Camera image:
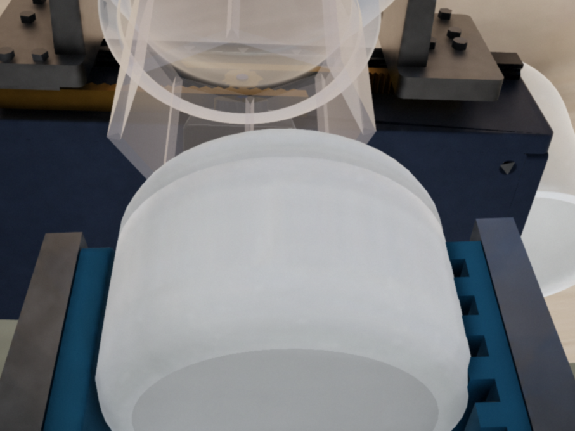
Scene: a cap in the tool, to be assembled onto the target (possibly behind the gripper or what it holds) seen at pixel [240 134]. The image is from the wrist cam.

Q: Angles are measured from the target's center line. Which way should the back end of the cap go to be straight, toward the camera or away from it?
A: Away from the camera, by 5°.

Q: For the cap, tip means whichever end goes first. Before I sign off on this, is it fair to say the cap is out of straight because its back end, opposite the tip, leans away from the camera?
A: No

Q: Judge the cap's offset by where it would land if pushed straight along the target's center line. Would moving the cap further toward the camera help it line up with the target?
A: Yes

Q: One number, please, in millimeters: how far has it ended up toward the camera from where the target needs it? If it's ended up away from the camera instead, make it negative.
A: -7.9 mm

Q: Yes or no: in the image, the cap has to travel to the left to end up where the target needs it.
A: Yes

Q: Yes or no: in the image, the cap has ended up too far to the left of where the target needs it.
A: No
